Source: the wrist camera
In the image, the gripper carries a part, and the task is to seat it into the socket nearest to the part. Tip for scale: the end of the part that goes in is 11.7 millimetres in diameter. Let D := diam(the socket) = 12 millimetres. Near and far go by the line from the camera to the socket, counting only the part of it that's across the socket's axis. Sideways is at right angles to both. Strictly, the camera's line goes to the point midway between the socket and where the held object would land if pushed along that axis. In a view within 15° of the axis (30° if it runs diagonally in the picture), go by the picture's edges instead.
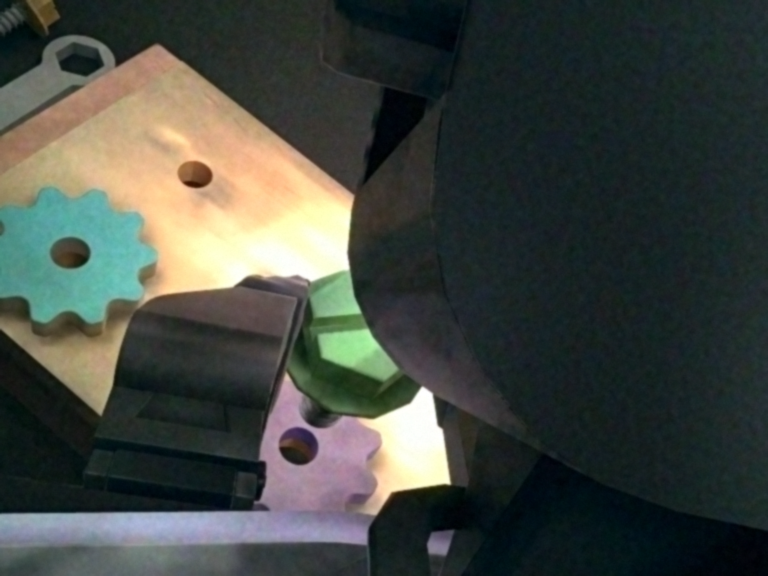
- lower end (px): (318, 408)
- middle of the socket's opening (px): (298, 445)
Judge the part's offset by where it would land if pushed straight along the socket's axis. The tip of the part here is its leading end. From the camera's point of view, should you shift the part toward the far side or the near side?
The far side
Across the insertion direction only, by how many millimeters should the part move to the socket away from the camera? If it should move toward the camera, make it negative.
+4 mm
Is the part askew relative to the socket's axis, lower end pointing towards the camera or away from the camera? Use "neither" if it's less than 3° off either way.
away
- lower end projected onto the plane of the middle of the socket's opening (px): (292, 457)
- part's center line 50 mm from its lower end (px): (359, 334)
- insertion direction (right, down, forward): [-0.28, 0.53, 0.80]
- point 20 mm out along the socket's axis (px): (312, 418)
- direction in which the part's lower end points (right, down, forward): [-0.24, 0.44, 0.86]
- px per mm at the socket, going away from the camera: 3.1
